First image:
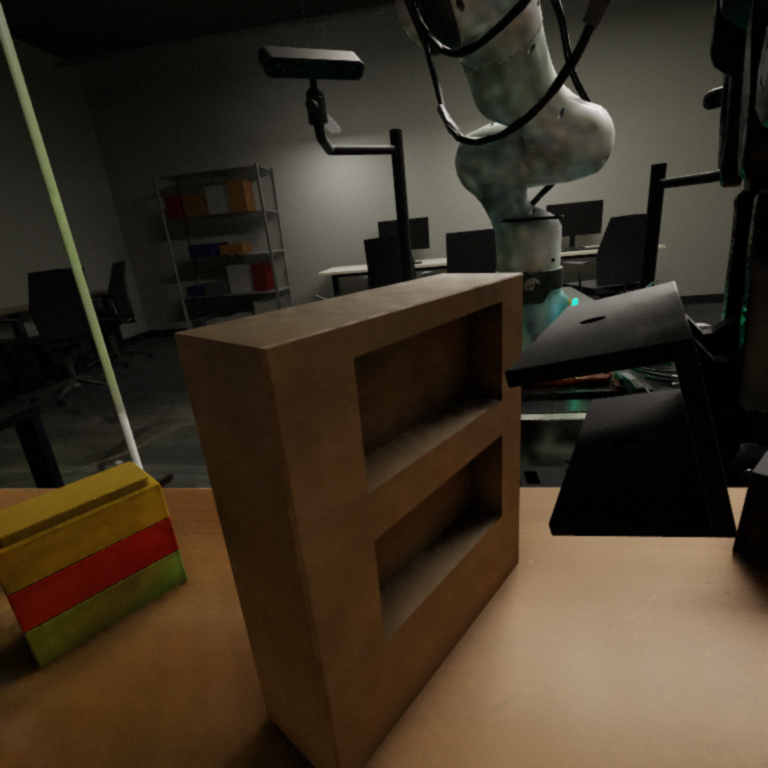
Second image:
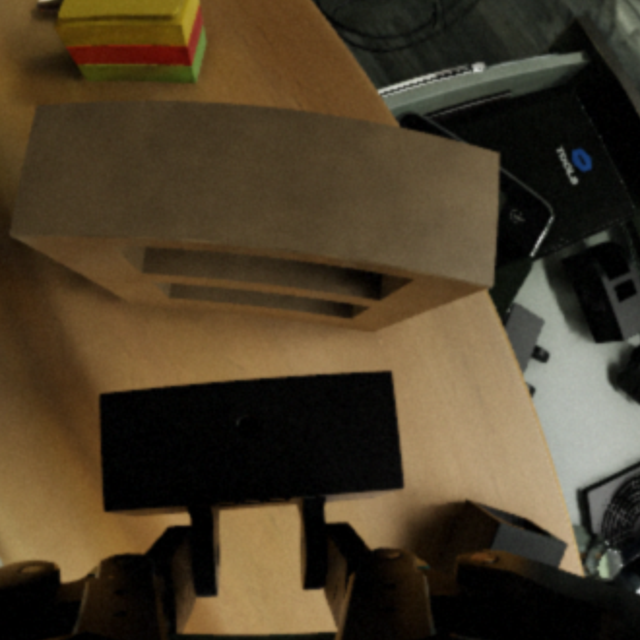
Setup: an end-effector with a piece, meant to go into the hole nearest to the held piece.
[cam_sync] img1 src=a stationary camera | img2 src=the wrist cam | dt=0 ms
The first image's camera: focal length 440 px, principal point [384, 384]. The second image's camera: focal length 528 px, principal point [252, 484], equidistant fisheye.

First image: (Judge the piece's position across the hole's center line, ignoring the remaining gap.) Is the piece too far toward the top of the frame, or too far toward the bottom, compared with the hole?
Too far toward the top
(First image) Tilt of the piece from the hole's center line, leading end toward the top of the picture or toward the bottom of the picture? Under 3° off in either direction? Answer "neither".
down
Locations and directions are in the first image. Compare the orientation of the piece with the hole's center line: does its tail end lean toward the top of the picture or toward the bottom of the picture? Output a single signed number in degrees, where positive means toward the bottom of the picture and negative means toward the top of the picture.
-19.6
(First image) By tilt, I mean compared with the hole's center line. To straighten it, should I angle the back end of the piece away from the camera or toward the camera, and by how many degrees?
Toward the camera, 4.0 degrees
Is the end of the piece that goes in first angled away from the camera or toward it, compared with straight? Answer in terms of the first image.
toward
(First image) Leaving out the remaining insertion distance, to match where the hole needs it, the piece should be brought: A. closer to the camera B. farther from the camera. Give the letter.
B
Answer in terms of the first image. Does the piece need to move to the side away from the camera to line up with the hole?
Yes
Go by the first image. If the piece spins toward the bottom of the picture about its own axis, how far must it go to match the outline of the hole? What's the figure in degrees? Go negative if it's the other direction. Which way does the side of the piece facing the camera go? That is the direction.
-0.2
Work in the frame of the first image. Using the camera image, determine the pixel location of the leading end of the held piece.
[560, 394]
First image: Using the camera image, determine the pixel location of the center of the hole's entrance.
[445, 383]
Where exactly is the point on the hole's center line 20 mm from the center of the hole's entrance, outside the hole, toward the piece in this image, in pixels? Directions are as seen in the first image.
[502, 393]
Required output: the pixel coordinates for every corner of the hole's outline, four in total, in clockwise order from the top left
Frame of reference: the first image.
[352, 355], [502, 301], [502, 400], [368, 493]
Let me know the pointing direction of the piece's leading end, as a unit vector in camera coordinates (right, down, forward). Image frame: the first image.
[-0.81, 0.18, 0.56]
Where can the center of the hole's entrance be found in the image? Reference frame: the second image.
[261, 271]
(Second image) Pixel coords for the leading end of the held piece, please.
[245, 397]
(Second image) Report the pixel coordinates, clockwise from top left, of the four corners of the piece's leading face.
[97, 392], [392, 370], [364, 403], [130, 421]
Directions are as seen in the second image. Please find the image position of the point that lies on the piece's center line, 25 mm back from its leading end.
[252, 484]
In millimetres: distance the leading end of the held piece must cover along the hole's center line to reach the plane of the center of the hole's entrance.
37 mm
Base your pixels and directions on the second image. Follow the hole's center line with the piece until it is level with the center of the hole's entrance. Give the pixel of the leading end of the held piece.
[261, 269]
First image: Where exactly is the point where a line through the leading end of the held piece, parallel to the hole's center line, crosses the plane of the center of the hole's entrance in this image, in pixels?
[444, 375]
